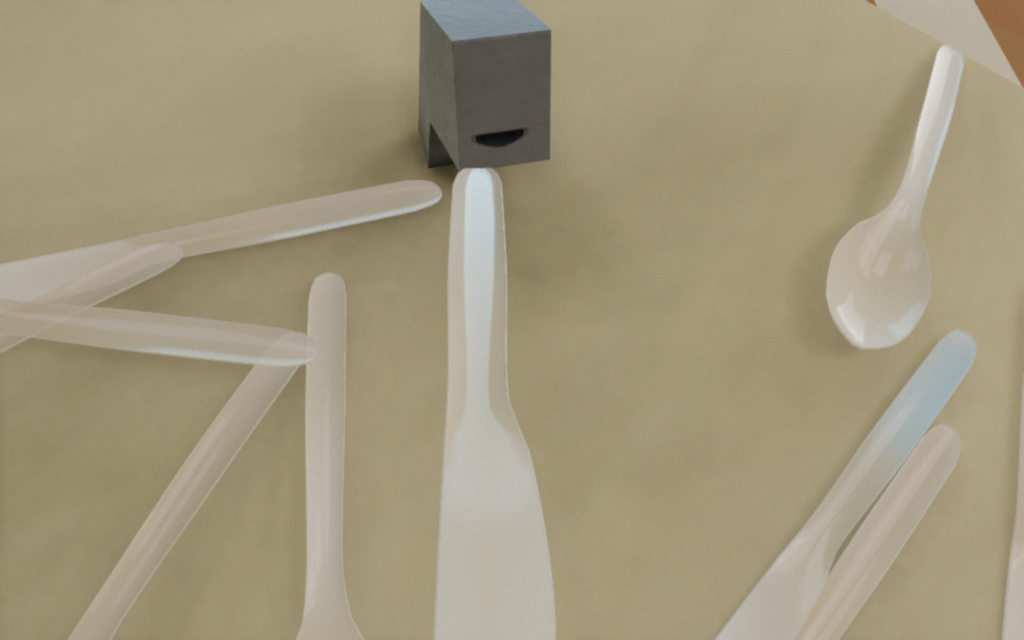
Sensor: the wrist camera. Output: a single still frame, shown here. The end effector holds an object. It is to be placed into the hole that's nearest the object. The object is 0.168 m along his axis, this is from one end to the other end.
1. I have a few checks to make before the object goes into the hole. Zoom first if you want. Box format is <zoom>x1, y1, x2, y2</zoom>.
<zoom>360, 40, 630, 310</zoom>
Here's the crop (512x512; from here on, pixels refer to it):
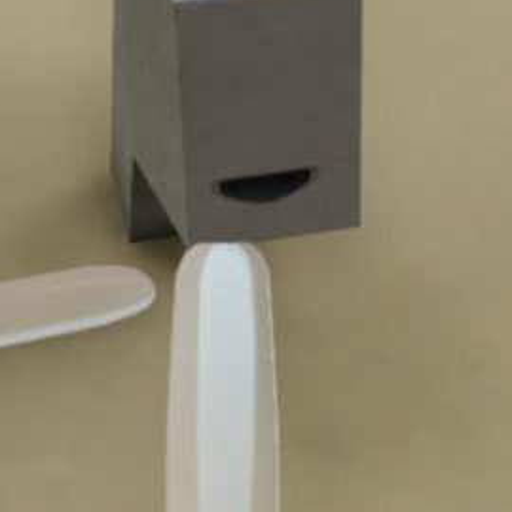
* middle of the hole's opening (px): [265, 188]
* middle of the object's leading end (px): [222, 244]
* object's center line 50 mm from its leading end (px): [226, 459]
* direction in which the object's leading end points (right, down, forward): [-0.04, -0.60, 0.80]
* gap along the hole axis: 10.3 mm
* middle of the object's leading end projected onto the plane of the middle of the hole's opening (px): [202, 212]
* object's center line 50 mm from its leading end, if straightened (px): [345, 438]

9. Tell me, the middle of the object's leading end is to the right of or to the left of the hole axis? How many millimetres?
left, 9.0 mm

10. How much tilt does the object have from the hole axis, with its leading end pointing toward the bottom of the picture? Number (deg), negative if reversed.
-1

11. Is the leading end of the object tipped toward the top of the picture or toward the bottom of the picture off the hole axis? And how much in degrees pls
up, 1°

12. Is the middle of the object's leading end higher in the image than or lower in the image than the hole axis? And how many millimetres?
lower, 2.3 mm
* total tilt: 15°
